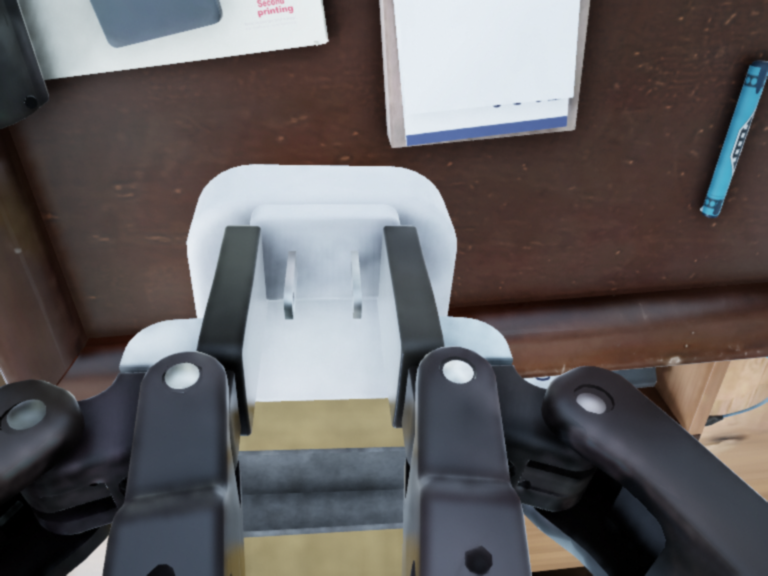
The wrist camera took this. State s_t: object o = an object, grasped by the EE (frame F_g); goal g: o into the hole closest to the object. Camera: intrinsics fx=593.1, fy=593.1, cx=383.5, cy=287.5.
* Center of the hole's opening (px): (330, 488)
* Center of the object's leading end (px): (323, 374)
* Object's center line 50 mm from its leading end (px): (323, 221)
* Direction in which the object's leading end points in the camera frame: [-0.06, 0.78, 0.62]
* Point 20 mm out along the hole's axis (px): (331, 439)
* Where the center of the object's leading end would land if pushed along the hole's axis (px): (323, 456)
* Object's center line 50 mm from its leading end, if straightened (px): (324, 209)
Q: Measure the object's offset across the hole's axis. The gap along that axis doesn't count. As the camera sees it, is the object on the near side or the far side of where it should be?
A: the far side
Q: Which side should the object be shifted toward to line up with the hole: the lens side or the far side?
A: the lens side
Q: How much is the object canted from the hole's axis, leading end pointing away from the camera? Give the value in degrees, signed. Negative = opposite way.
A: 6.2
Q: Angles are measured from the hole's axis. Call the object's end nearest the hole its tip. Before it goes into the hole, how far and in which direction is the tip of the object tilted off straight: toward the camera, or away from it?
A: 6.2° away from the camera
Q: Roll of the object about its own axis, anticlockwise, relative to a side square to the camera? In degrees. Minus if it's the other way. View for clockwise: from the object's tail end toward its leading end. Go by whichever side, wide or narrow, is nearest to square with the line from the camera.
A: -0.3
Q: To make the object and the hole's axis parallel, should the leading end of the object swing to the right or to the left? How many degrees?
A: Left, 0.1°
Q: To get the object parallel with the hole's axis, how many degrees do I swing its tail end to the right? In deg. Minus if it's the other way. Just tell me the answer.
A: 0.1
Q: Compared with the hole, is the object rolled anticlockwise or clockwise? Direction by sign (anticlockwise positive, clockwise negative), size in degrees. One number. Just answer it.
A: -0.5
